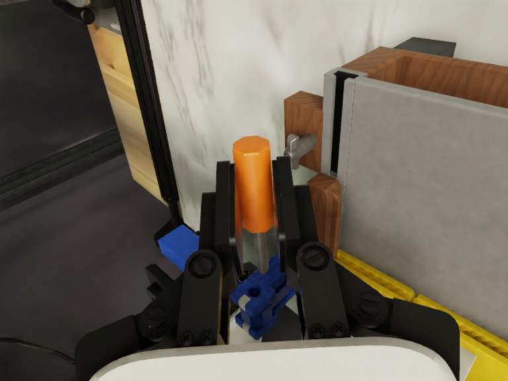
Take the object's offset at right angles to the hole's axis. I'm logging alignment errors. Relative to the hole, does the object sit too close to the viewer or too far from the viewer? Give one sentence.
It sits too close to the viewer.

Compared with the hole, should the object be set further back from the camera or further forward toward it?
Further back

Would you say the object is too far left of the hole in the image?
No

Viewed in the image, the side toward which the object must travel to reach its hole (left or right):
Left
